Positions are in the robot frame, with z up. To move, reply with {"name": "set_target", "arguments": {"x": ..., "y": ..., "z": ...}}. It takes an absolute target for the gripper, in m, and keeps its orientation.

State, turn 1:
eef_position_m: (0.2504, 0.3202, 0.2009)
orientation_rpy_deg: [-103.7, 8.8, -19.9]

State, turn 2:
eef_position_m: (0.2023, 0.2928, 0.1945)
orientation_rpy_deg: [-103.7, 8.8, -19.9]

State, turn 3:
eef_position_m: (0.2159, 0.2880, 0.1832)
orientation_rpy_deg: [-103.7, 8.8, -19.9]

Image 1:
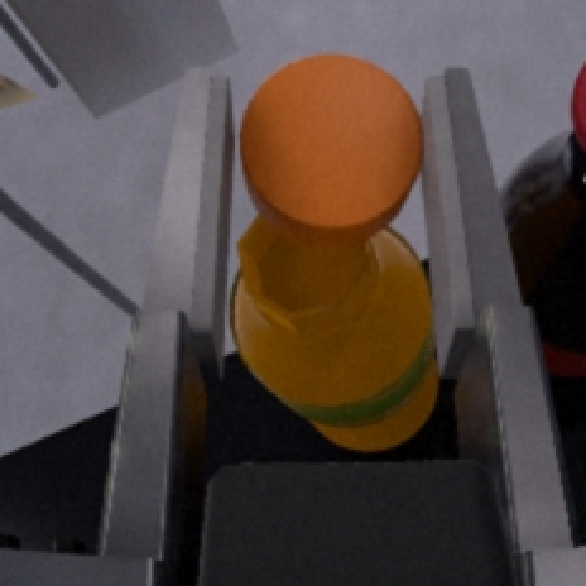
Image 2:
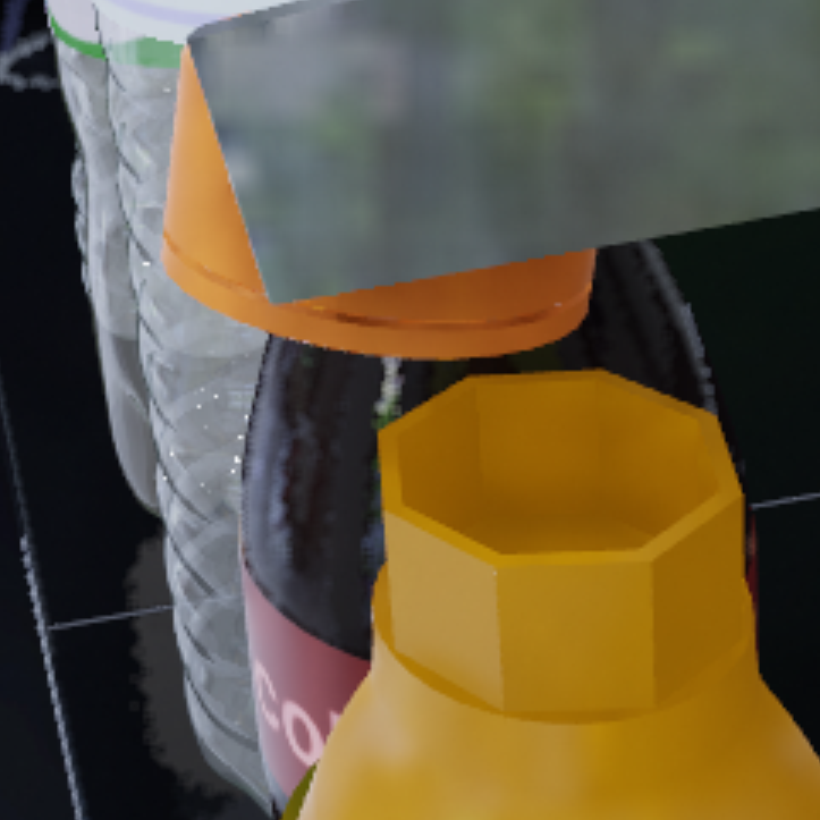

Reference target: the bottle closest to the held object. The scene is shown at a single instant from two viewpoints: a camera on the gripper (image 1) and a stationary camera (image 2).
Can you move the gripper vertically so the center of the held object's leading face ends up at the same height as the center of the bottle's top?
{"name": "set_target", "arguments": {"x": 0.2159, "y": 0.2880, "z": 0.1719}}

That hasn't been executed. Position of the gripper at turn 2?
(0.2023, 0.2928, 0.1945)

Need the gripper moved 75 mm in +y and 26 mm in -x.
{"name": "set_target", "arguments": {"x": 0.1899, "y": 0.3630, "z": 0.1832}}

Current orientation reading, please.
[-103.7, 8.8, -19.9]
